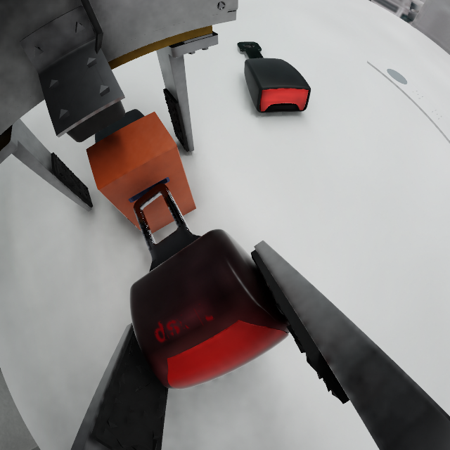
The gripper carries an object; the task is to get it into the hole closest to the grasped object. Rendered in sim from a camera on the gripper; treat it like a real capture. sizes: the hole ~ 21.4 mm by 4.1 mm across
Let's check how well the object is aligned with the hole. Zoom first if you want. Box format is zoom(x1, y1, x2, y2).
zoom(60, 160, 250, 350)
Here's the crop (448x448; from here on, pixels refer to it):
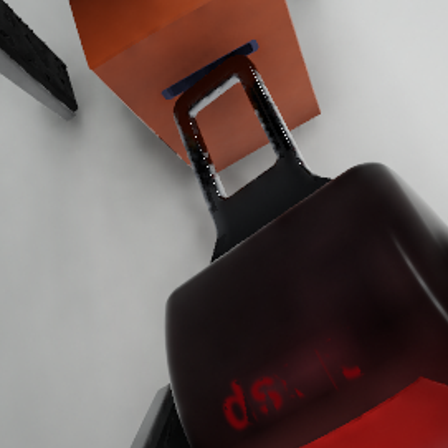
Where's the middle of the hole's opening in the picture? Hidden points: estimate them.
[210, 70]
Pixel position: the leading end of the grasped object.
[207, 78]
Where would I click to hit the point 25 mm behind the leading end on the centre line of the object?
[248, 169]
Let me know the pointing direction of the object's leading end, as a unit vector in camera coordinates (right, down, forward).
[-0.48, -0.75, 0.45]
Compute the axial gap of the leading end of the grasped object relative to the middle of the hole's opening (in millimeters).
4.7
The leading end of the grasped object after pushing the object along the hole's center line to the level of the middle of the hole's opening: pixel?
[199, 62]
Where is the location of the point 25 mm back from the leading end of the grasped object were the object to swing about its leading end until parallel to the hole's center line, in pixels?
[257, 175]
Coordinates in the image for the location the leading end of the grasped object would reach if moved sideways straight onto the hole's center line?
[218, 85]
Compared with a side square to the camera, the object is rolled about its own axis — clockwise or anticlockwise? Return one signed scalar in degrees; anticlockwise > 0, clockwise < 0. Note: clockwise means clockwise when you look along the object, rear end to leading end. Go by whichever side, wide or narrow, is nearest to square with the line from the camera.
18.9
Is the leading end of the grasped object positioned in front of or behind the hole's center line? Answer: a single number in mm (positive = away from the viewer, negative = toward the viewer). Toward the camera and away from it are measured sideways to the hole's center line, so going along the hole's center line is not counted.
-4.6
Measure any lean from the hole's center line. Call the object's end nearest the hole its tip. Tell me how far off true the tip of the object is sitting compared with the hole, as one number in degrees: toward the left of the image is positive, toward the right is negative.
-2.1°
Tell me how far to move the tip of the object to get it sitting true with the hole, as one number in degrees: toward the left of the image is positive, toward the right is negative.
2.1°
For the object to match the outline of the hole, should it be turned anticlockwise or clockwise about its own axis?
clockwise
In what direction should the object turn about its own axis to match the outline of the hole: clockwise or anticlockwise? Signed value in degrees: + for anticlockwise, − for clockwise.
-12.9
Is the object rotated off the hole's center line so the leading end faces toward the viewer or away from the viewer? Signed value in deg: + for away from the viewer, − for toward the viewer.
9.3
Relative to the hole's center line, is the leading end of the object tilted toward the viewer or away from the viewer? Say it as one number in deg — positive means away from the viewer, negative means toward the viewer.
9.3
